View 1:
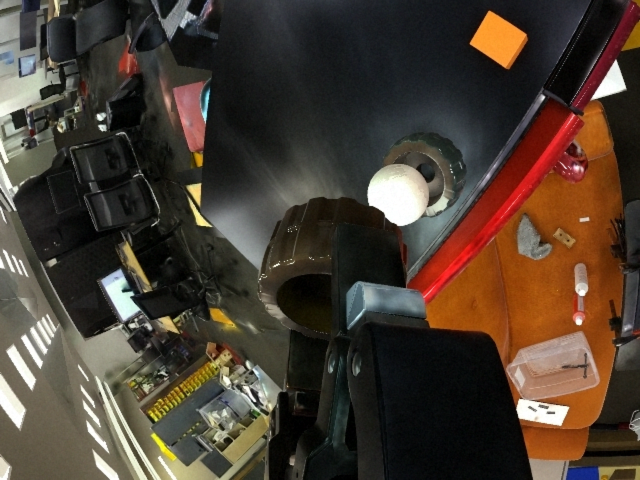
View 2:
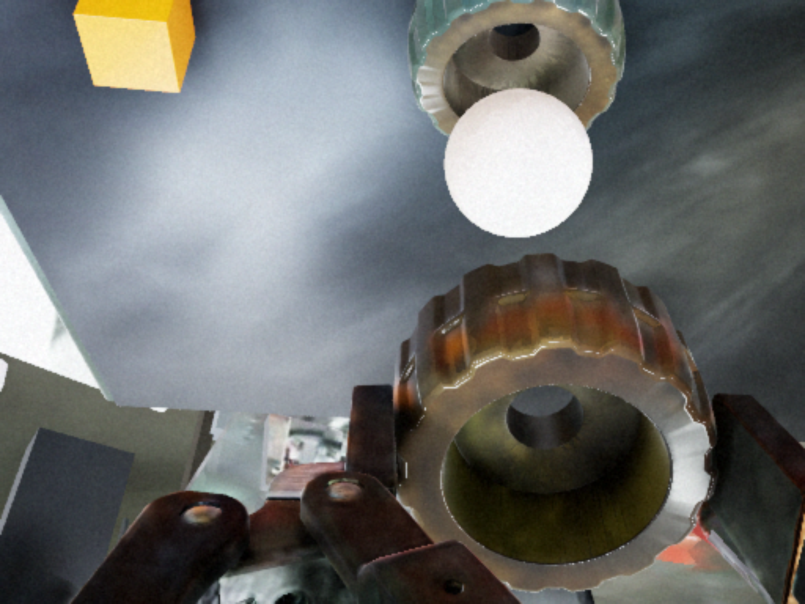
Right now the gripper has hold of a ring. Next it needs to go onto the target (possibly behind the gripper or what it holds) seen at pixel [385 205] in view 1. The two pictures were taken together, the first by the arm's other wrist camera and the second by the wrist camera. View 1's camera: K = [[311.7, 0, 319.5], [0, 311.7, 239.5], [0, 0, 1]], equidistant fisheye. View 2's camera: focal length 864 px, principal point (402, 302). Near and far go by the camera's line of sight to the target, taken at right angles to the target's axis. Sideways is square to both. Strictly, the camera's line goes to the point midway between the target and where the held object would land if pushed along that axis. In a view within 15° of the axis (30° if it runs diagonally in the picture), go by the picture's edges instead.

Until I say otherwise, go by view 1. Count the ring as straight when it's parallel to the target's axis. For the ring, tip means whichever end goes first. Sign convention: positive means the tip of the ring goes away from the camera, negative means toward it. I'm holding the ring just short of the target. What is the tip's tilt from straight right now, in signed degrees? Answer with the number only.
6.8

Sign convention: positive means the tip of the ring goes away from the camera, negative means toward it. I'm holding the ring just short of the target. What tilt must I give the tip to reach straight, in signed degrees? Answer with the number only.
-6.8

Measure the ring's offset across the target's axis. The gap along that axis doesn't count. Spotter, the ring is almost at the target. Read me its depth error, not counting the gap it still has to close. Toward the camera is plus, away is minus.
-4.4 mm

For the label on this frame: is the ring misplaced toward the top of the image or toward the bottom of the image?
Bottom

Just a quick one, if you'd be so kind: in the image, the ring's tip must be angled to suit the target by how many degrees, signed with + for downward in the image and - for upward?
+26.5°

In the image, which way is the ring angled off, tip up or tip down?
Tip up
